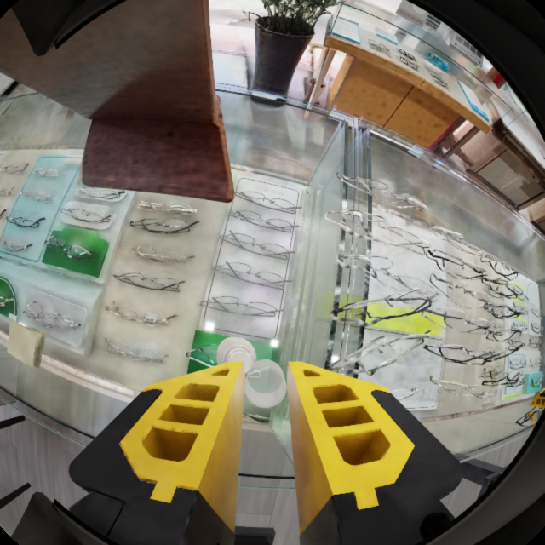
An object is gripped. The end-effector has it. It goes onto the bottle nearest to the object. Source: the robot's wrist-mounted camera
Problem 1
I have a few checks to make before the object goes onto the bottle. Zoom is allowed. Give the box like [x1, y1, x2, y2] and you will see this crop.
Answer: [200, 310, 300, 410]
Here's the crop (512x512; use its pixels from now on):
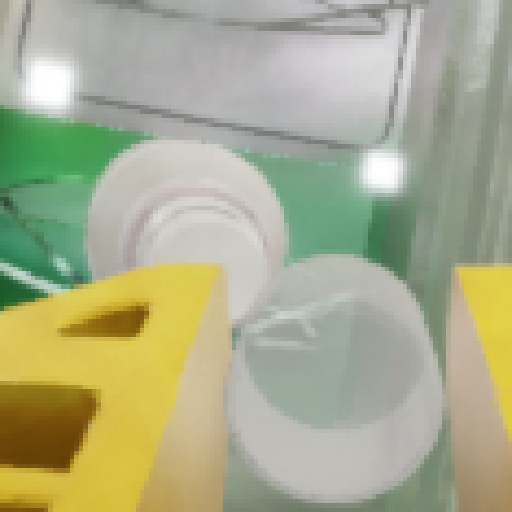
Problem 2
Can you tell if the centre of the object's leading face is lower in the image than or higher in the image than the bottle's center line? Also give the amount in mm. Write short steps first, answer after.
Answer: Leading end at [335, 343], bottle at [210, 274]
Gap along the axis ≈ 25.9 mm
Pushed straight on, it lands at [299, 308]
Its miss has a component of 33.9 px toward the bottom of the picture
Scale that way ≈ 9.06 px/mm
Offset = 33.9 / 9.06 = 3.7 mm
Final answer: lower, 3.7 mm
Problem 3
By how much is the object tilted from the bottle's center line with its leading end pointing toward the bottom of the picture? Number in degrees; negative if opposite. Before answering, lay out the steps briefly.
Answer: Leading end at [335, 343]
20 mm back along its center line: [333, 390]
If it were straight, that would be at [376, 382]
The difference has a component of 8.1 px toward the bottom of the picture
At about 12.88 px/mm, that's 8.1 / 12.88 = 0.6 mm
Its tail end leans asin(0.6 / 20) = 2° that way, so its leading end points toward the top of the picture
Final answer: -2
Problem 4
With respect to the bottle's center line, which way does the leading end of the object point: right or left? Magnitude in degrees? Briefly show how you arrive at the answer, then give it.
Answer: Leading end at [335, 343]
20 mm back along its center line: [333, 390]
If it were straight, that would be at [376, 382]
The difference has a component of 42.5 px left
At about 13.34 px/mm, that's 42.5 / 13.34 = 3.2 mm
Its tail end leans asin(3.2 / 20) = 9° that way, so its leading end points right
Final answer: right, 9 degrees
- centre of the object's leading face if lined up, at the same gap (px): [227, 303]
